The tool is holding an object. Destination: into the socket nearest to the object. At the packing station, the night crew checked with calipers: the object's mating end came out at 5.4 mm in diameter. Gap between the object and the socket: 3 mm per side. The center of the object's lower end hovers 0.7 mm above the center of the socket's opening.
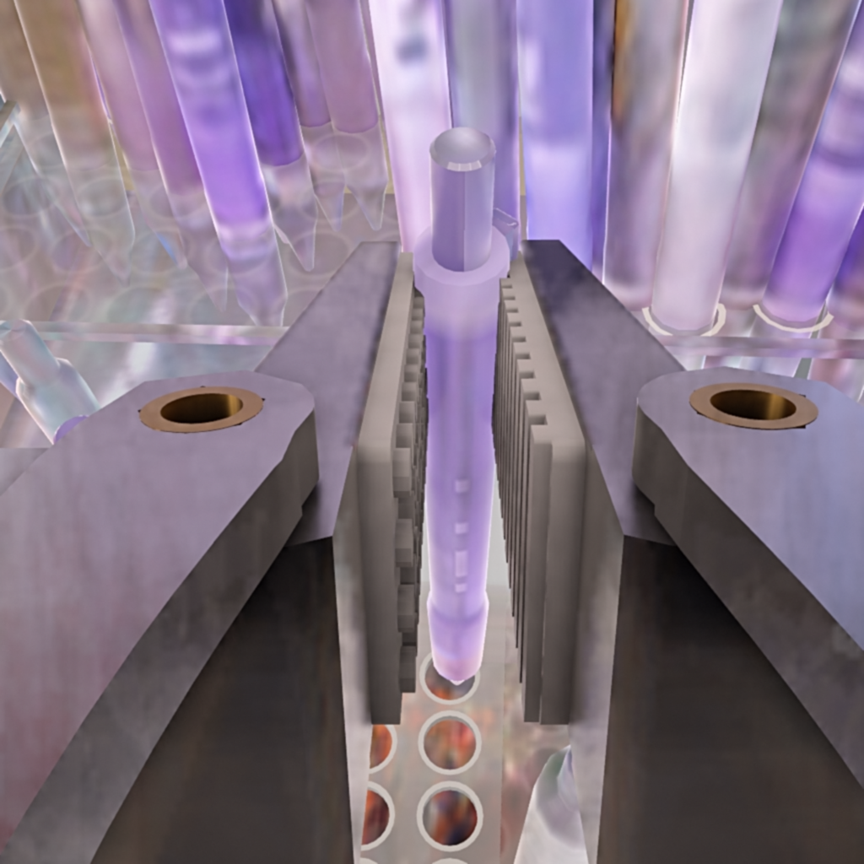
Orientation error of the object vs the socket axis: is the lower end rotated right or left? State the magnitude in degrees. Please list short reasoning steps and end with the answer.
Lower end at (457, 682)
50 mm back along its center line: (457, 589)
If it were straight, that would be at (454, 583)
The difference has a component of 3.0 px right
At about 5.6 px/mm, that's 3.0 / 5.6 = 0.5 mm
Its rear end leans asin(0.5 / 50) = 1° that way, so its lower end points left
Final answer: Left, 1 degree
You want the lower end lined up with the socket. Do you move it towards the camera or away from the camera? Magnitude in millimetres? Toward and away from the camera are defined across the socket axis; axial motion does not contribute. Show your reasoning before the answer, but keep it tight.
Lower end at (457, 682), socket at (449, 674)
Gap along the axis ≈ 0.7 mm
Pushed straight in, it lands at (457, 683)
Its miss has a component of 8.8 px towards the camera
Scale that way ≈ 4.32 px/mm
Offset = 8.8 / 4.32 = 2.0 mm
Final answer: Away, 2.0 mm
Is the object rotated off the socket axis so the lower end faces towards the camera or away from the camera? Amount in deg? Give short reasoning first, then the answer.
If it were straight, the object would be seen about 20° from end-on
It's seen about 19° from end-on
Its rear end leans 20 - 19 = 1° towards the camera, so its lower end points away from the camera
Final answer: Away, 1 degree
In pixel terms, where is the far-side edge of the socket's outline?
(449, 650)
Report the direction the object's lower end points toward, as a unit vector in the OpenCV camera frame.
[0.02, 0.56, 0.83]
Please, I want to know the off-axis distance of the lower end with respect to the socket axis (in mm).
2.6 mm
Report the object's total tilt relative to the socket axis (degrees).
2 degrees
